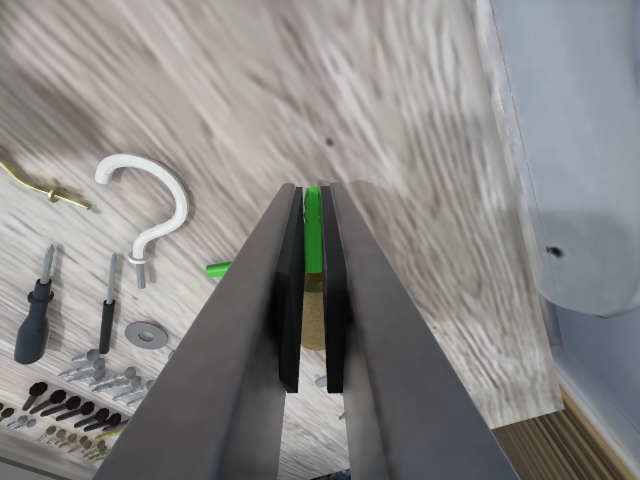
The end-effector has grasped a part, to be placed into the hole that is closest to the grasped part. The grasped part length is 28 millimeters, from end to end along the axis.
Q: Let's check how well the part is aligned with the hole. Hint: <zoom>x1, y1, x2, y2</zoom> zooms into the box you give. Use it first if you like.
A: <zoom>260, 180, 410, 330</zoom>
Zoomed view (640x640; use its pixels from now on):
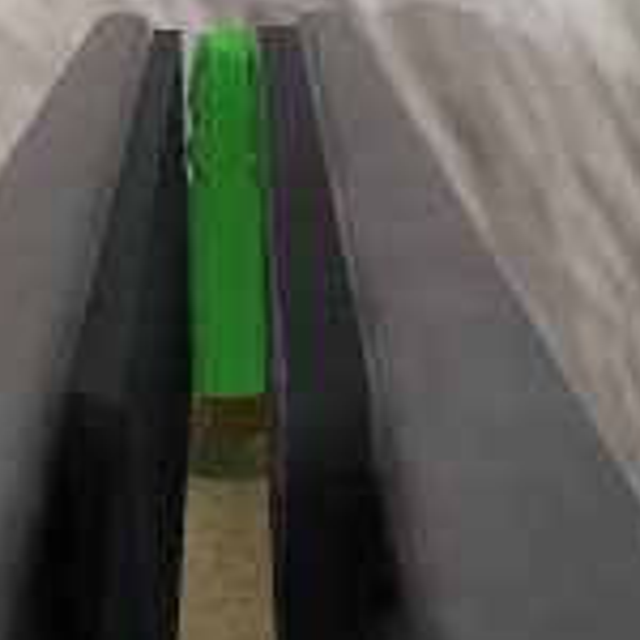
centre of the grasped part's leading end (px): x=232, y=386
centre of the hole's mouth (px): x=236, y=410
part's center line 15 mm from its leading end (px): x=228, y=200
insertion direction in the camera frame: [0.02, 0.85, 0.53]
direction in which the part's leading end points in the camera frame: [0.02, 0.99, 0.16]
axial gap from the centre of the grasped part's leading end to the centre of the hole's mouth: 6.0 mm
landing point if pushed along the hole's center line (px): x=235, y=443
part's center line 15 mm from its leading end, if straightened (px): x=226, y=225
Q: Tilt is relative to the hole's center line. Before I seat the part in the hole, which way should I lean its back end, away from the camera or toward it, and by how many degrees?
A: Toward the camera, by 23 degrees.
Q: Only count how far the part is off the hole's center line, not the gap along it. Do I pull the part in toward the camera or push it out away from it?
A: Push it out away from the camera, 4.2 mm.
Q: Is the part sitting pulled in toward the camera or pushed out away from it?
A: Pulled in toward the camera, 4.2 mm.
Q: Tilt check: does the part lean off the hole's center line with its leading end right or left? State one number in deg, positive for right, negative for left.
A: -1
